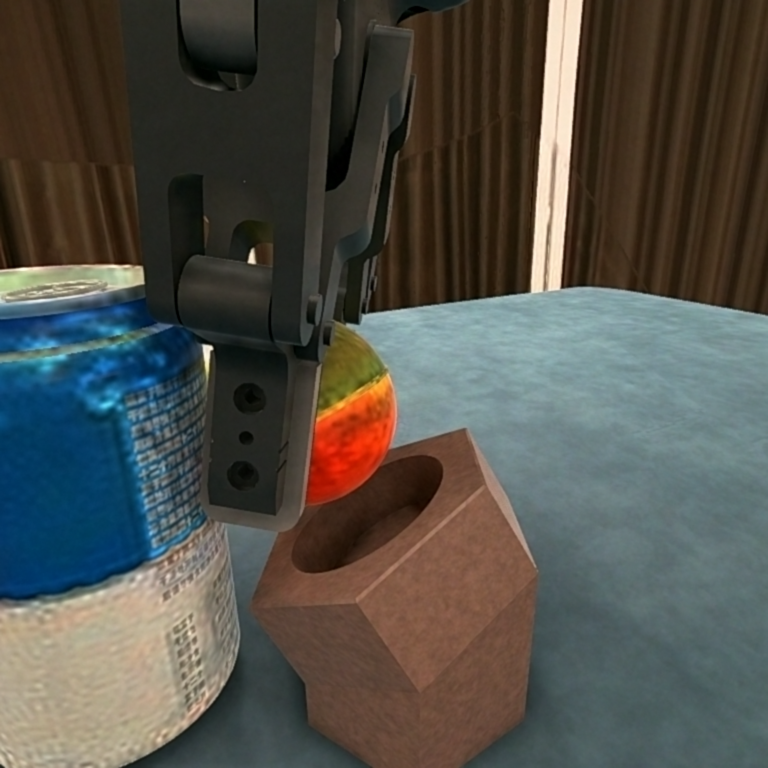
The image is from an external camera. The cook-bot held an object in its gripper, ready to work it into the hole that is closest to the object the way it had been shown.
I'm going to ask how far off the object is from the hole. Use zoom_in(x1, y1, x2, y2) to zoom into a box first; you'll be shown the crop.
zoom_in(220, 380, 510, 670)
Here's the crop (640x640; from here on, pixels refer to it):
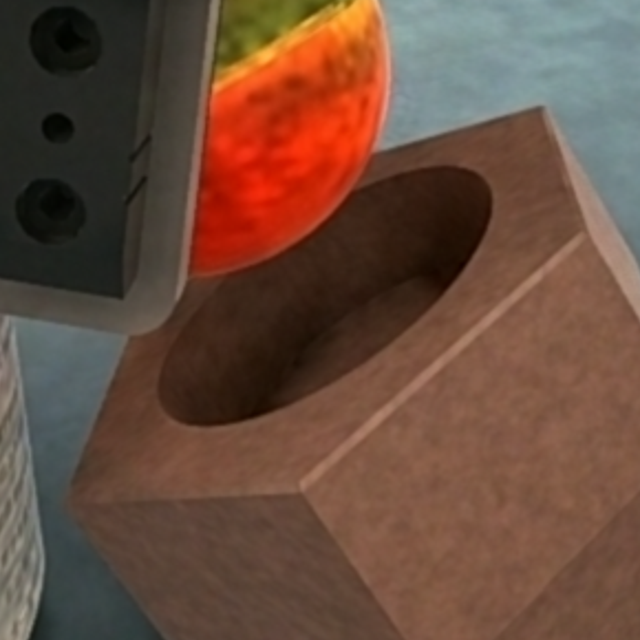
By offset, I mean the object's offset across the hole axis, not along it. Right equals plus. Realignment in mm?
2 mm
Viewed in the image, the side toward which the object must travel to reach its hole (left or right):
Right
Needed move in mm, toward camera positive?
6 mm
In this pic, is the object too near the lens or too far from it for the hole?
Too far
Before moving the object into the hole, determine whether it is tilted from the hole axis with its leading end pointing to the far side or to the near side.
near side
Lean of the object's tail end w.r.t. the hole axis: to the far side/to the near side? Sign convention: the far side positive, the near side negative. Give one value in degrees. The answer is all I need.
3
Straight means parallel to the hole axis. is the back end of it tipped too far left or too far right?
right
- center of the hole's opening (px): (322, 283)
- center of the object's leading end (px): (277, 242)
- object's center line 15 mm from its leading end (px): (221, 135)
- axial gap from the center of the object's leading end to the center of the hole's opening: 5 mm
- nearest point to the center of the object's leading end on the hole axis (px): (299, 248)
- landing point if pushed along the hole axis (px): (300, 276)
